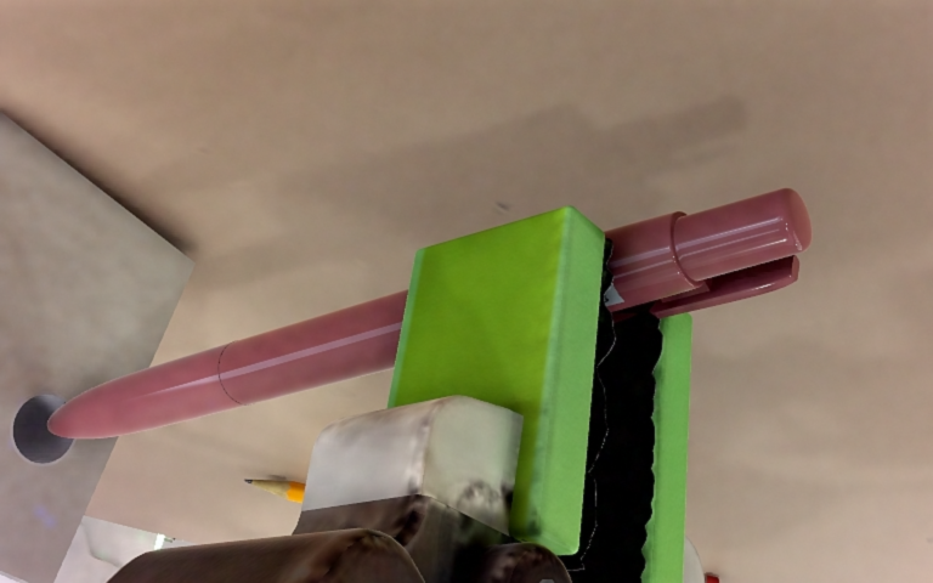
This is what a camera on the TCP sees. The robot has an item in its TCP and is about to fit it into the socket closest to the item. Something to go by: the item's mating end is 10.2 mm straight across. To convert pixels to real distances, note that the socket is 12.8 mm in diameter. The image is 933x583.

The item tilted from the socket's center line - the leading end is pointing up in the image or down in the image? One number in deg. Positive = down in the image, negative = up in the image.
8
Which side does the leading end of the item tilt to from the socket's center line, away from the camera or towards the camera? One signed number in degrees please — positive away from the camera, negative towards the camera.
3
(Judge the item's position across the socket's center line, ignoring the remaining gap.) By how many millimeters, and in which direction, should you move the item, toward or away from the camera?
1.4 mm toward the camera
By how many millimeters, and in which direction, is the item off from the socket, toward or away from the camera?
1.4 mm away from the camera
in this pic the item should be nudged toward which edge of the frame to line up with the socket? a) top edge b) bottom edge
b
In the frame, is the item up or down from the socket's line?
It's up from the line in the frame.
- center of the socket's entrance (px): [45, 428]
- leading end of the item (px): [54, 425]
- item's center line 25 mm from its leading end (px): [132, 403]
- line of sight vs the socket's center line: 32°
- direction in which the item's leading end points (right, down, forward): [-0.78, 0.23, 0.59]
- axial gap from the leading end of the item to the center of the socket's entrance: 0.9 mm
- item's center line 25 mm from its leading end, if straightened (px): [138, 423]
